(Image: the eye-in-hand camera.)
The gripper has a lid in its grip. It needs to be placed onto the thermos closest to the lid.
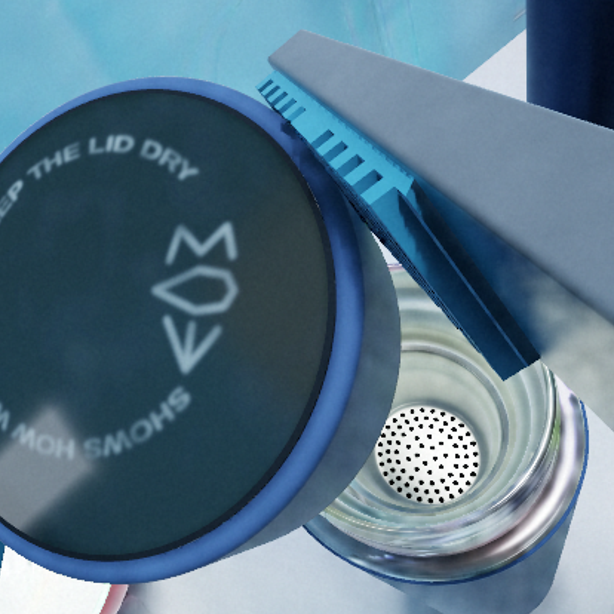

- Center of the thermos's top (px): (391, 385)
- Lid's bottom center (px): (193, 338)
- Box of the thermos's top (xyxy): [256, 261, 556, 536]
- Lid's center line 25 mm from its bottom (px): (109, 310)
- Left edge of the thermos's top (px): (256, 406)
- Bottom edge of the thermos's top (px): (421, 536)
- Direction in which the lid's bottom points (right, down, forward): [0.47, 0.23, 0.85]
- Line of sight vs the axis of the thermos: 20°
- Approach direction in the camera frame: [0.44, 0.46, 0.77]
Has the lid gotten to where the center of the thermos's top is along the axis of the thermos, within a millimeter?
No
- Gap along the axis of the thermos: 33.9 mm
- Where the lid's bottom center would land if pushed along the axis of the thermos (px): (260, 403)
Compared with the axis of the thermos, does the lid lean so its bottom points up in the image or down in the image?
Up
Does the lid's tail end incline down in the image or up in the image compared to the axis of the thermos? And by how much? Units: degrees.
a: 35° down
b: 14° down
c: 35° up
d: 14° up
b
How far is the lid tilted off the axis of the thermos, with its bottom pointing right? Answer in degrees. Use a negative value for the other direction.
3
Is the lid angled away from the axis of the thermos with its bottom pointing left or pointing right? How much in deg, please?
Right, 3°
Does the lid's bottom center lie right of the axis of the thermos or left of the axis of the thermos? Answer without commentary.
Left
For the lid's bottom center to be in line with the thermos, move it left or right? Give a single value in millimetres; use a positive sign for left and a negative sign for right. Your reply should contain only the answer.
-25.3
